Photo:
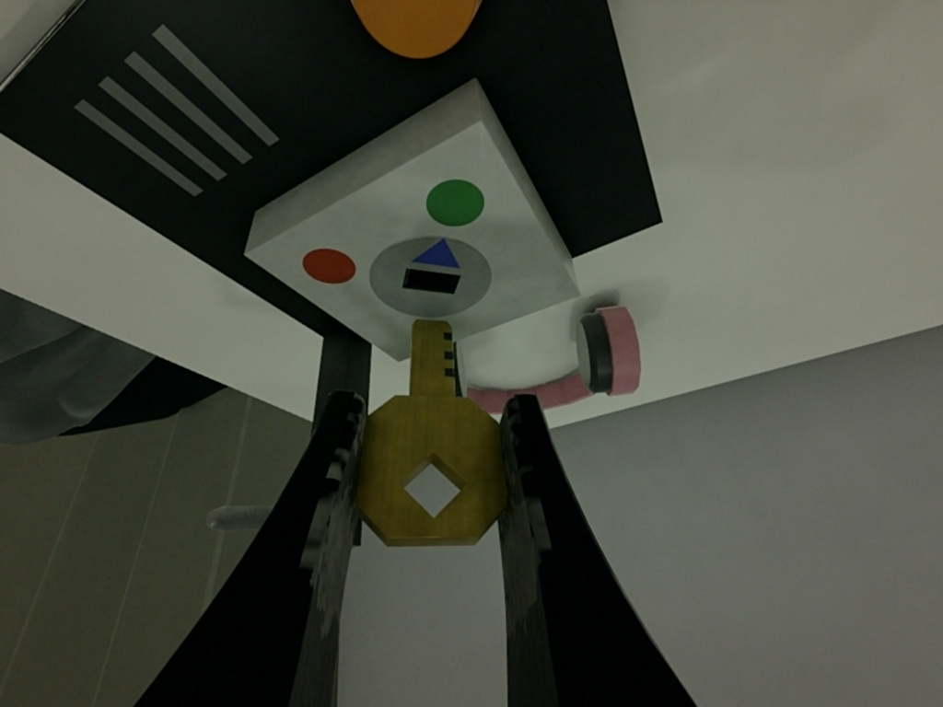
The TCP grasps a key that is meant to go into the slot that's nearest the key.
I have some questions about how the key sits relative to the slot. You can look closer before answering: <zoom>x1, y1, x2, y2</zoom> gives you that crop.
<zoom>300, 230, 570, 500</zoom>
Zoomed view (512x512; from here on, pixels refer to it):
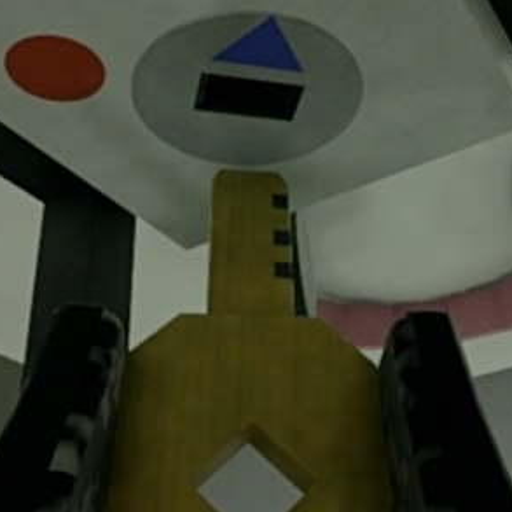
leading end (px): [248, 174]
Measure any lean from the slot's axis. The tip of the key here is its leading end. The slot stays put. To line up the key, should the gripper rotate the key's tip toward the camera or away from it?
Rotate the tip 7° toward the camera.
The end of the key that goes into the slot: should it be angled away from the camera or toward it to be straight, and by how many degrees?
Toward the camera, 7°
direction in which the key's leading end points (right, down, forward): [-0.06, -0.77, 0.63]
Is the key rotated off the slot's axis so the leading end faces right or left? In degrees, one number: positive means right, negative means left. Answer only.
1
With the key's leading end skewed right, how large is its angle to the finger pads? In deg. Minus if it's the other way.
-2
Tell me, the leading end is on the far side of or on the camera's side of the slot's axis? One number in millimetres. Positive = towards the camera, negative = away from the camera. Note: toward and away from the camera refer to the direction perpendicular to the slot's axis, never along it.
-7.9
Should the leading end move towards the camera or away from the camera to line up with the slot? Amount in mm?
7.9 mm towards
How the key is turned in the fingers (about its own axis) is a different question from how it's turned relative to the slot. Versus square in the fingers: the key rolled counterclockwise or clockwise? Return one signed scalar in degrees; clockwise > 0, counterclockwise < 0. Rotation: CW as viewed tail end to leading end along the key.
3
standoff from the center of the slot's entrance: 6.5 mm
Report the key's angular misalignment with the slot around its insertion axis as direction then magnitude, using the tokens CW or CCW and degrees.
CCW 6
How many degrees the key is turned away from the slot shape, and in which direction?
6° counterclockwise
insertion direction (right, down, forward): [-0.07, -0.85, 0.53]
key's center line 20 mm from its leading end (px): [249, 297]
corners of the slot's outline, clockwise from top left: [205, 76], [299, 88], [288, 118], [198, 107]
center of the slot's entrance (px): [248, 98]
